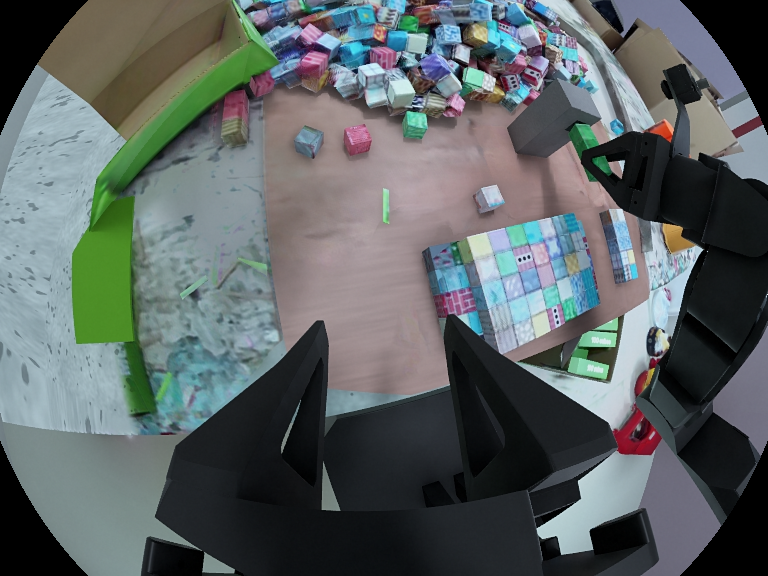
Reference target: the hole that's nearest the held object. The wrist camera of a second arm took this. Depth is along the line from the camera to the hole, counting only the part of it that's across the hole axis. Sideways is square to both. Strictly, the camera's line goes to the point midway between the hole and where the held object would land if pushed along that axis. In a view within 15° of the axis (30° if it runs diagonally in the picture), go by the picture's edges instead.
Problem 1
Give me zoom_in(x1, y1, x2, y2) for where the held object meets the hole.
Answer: zoom_in(530, 90, 630, 190)
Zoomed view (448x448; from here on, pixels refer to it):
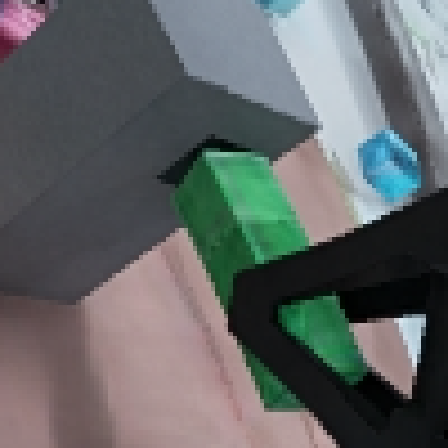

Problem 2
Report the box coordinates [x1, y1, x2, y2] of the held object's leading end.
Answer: [168, 149, 265, 201]

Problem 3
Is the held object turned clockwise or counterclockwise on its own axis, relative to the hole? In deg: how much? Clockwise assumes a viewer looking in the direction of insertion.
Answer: Can't tell exactly from this view: probably between 7.0 degrees counterclockwise and 35.0 degrees counterclockwise. I'd look again from closer, or from another side.

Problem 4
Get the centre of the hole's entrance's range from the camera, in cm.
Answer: 34.4 cm

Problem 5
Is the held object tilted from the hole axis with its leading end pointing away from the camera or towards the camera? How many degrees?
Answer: away, 3.6 degrees

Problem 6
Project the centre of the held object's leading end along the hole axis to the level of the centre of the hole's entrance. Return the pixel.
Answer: [212, 166]

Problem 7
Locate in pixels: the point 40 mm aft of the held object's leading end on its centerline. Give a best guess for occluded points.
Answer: [284, 315]

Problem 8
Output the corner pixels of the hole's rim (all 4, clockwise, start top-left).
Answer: [153, 179], [210, 135], [265, 155], [208, 195]

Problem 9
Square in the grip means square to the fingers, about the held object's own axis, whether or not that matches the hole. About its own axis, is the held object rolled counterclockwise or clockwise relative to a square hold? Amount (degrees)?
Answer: Unclear from this view: somewhere between 2.0 degrees clockwise and 26.0 degrees counterclockwise. A closer look or another angle would help.

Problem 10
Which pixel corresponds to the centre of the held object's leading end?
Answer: [217, 176]

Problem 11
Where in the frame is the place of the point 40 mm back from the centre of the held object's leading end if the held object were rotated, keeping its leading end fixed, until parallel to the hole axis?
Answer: [275, 322]

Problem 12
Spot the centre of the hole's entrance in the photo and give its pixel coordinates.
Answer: [209, 166]

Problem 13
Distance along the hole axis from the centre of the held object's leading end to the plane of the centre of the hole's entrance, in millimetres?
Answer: 2.8 mm
